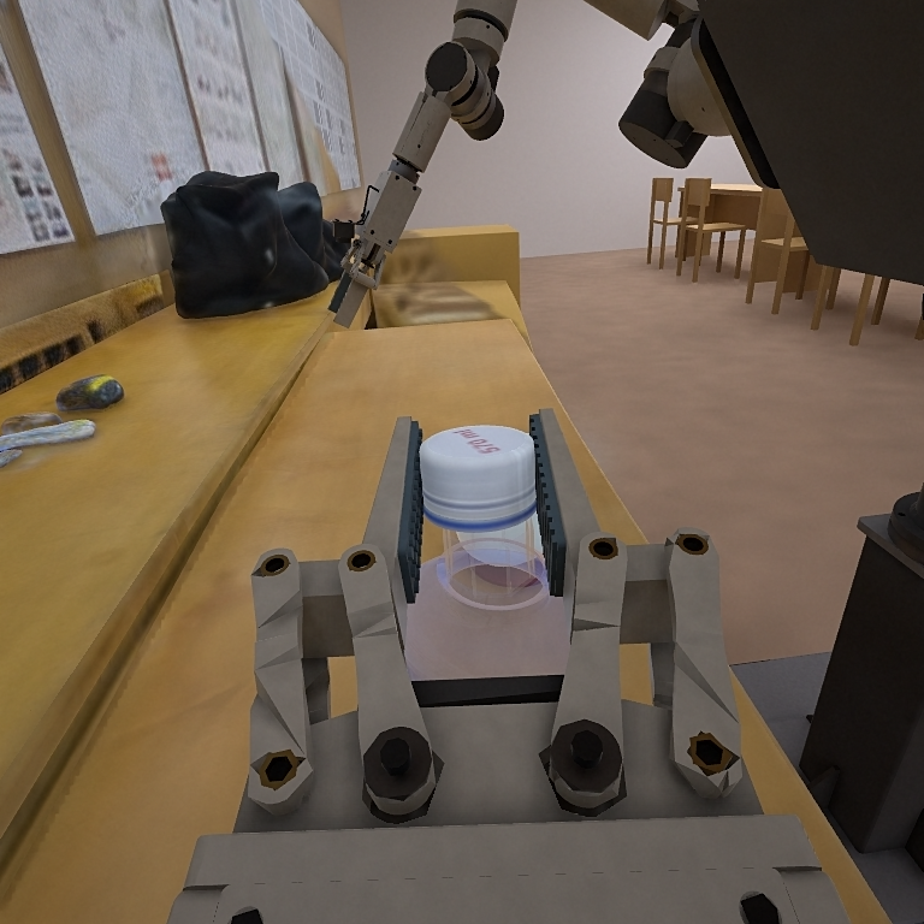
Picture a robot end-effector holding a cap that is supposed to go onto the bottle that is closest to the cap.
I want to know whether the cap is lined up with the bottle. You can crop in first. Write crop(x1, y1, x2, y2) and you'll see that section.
crop(370, 390, 560, 580)
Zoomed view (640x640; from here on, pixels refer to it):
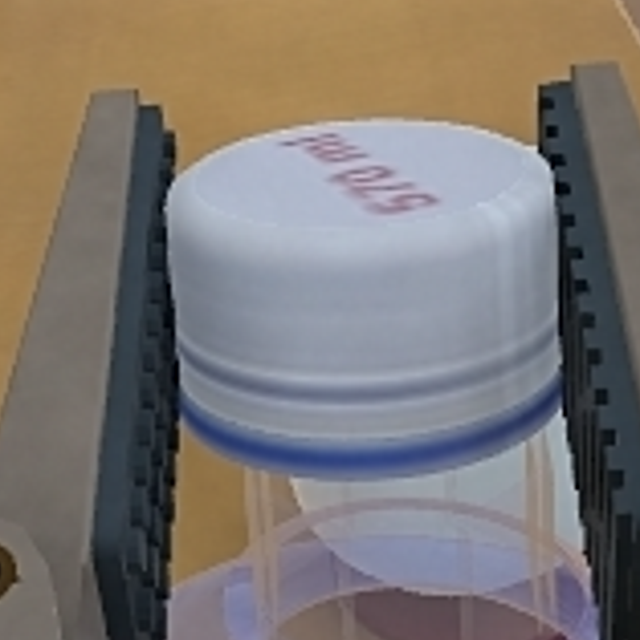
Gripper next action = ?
Swing the cap's top 7° nearer to the camera, pivoting on its bottom. Shift the cap 0.17 cm to the right and 0.29 cm nearer to the camera. Then slide it straight on.
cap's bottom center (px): (371, 394)
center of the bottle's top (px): (394, 445)
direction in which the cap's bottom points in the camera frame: [0.07, 0.94, 0.35]
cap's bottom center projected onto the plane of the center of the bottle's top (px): (374, 429)
